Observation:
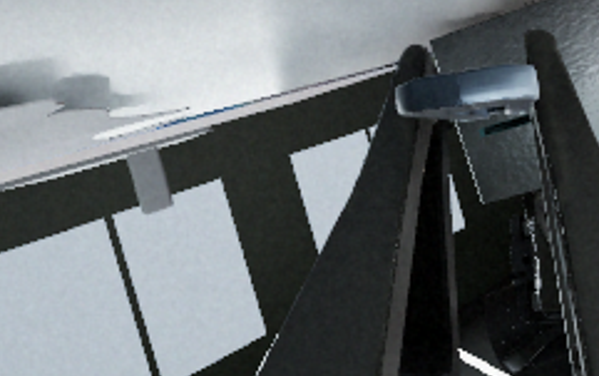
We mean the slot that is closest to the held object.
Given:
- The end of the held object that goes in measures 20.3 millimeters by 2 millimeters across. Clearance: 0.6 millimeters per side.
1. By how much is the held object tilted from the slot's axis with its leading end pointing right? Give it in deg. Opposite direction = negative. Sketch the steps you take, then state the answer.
Leading end at (502, 111)
50 mm back along its center line: (492, 106)
If it were straight, that would be at (484, 139)
The difference has a component of 8.2 px right
At about 3.74 px/mm, that's 8.2 / 3.74 = 2.2 mm
Its tail end leans asin(2.2 / 50) = 3° that way, so its leading end points left
=> -3
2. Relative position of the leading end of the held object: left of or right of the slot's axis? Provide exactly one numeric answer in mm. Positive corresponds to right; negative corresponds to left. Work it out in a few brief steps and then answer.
Leading end at (502, 111), slot at (509, 124)
Gap along the axis ≈ 22.3 mm
Pushed straight in, it lands at (507, 103)
Its miss has a component of 1.7 px left
Scale that way ≈ 2.43 px/mm
Offset = 1.7 / 2.43 = 0.7 mm
=> -0.7
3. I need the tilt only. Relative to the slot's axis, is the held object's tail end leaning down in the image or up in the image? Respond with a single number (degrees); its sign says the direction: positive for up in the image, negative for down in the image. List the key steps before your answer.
Leading end at (502, 111)
50 mm back along its center line: (492, 106)
If it were straight, that would be at (484, 139)
The difference has a component of 33.0 px up in the image
At about 3.73 px/mm, that's 33.0 / 3.73 = 8.8 mm
Its tail end leans asin(8.8 / 50) = 10° that way, so its leading end points down in the image
=> 10
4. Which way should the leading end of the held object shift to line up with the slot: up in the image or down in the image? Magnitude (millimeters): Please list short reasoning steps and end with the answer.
Leading end at (502, 111), slot at (509, 124)
Gap along the axis ≈ 22.3 mm
Pushed straight in, it lands at (507, 103)
Its miss has a component of 20.9 px up in the image
Scale that way ≈ 2.41 px/mm
Offset = 20.9 / 2.41 = 8.7 mm
=> Down, 8.7 mm
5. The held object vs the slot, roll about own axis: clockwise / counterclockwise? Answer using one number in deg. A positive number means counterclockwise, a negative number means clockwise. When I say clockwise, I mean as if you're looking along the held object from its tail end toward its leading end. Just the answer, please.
-9
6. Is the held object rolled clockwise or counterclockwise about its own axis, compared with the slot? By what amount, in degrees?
Clockwise, 9°
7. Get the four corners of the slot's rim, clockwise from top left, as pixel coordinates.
(483, 128), (532, 113), (535, 120), (485, 135)
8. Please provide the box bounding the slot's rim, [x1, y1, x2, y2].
[483, 113, 535, 135]
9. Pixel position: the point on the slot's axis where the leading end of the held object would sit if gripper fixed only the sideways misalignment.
(504, 135)
